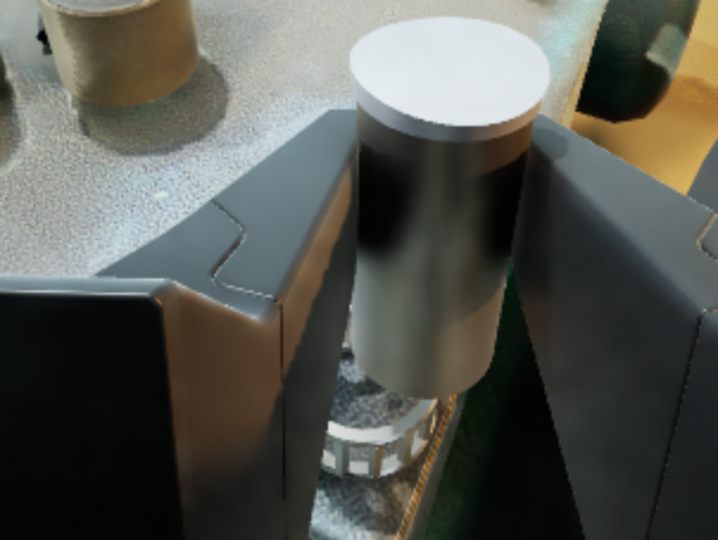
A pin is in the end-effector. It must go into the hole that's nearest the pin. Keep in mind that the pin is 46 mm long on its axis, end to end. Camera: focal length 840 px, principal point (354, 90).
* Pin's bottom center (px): (421, 340)
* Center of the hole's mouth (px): (363, 365)
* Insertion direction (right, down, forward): [-0.02, 0.73, 0.69]
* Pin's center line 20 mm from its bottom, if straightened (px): (433, 255)
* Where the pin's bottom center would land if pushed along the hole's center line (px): (414, 395)
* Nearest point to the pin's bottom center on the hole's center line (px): (366, 309)
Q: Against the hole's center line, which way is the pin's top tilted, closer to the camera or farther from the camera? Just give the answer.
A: Farther
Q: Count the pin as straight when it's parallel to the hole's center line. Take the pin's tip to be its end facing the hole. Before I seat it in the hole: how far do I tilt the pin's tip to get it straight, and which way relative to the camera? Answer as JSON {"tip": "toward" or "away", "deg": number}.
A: {"tip": "away", "deg": 9}
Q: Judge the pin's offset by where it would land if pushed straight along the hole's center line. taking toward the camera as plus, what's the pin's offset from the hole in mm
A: +4 mm
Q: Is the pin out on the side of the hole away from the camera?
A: No
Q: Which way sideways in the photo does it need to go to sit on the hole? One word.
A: left
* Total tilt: 9 degrees
